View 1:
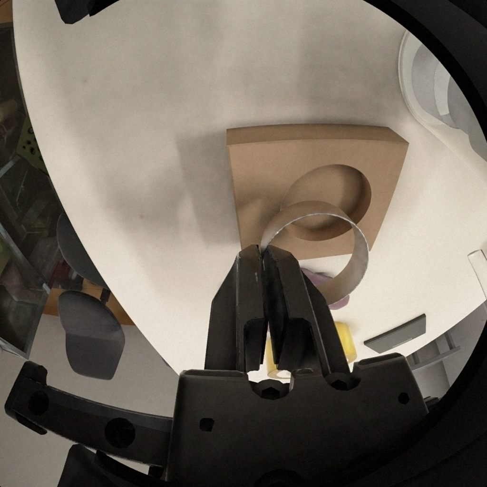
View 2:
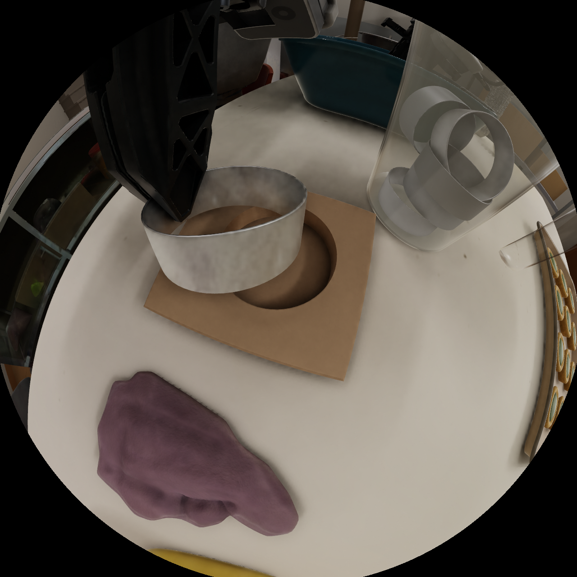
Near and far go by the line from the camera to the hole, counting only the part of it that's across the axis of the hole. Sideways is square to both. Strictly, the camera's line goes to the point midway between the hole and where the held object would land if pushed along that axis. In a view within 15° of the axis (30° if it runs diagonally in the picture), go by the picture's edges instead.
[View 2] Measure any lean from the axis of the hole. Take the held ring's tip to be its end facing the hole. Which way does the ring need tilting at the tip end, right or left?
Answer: Right
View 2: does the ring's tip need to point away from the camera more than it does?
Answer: yes
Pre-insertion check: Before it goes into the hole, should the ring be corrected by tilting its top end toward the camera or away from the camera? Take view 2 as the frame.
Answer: Its top end should be tilted 21° toward the camera.
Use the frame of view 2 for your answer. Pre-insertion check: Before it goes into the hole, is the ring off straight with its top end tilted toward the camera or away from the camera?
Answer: Its top end is tilted 21° away from the camera.
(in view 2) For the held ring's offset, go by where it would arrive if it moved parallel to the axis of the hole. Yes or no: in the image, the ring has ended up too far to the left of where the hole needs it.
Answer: Yes
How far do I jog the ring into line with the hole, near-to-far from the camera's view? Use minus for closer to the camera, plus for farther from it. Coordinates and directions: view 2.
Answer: +1 mm
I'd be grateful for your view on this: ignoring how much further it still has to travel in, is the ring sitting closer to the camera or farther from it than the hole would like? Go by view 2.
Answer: closer
